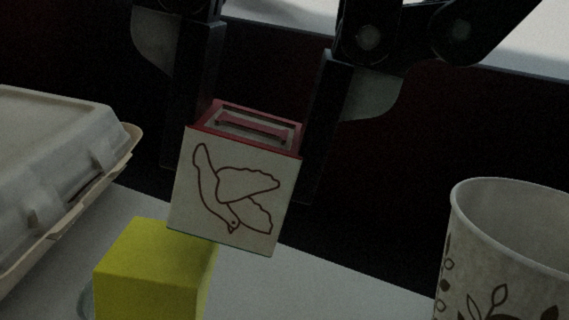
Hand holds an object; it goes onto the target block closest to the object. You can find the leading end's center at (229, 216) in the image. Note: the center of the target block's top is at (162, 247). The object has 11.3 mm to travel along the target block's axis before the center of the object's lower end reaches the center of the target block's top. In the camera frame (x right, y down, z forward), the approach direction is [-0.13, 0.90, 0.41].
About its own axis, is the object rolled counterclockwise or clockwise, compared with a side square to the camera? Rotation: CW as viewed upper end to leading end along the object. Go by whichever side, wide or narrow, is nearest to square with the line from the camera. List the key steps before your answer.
Across its leading end, its midline runs from (182, 202) to (277, 230)
Square to the camera, that would run from (180, 204) to (277, 228)
So it's rolled about 5° clockwise
So: clockwise
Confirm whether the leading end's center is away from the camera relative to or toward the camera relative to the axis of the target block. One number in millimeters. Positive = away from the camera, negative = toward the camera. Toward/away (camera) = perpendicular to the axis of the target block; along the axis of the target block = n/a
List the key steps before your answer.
Leading end at (229, 216), target block at (162, 247)
Gap along the axis ≈ 11.3 mm
Pushed straight on, it lands at (227, 247)
Its miss has a component of 1.3 px away from the camera
Scale that way ≈ 1.99 px/mm
Offset = 1.3 / 1.99 = 0.7 mm
So: +0.7
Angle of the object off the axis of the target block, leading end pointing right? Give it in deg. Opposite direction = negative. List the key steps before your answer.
Leading end at (229, 216)
20 mm back along its center line: (245, 157)
If it were straight, that would be at (235, 156)
The difference has a component of 9.9 px right
At about 3.55 px/mm, that's 9.9 / 3.55 = 2.8 mm
Its upper end leans asin(2.8 / 20) = 8° that way, so its leading end points left
So: -8
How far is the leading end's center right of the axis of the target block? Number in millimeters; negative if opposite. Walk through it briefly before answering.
Leading end at (229, 216), target block at (162, 247)
Gap along the axis ≈ 11.3 mm
Pushed straight on, it lands at (227, 247)
Its miss has a component of 64.6 px right
Scale that way ≈ 3.34 px/mm
Offset = 64.6 / 3.34 = 19.3 mm
So: +19.3
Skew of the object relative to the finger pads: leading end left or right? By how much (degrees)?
1° left
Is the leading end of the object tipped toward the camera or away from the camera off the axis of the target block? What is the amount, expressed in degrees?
1° toward
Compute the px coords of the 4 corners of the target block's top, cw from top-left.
(133, 214), (221, 228), (197, 288), (90, 271)
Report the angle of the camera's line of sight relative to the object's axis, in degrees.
59
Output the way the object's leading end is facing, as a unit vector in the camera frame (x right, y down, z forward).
[-0.26, 0.89, 0.37]
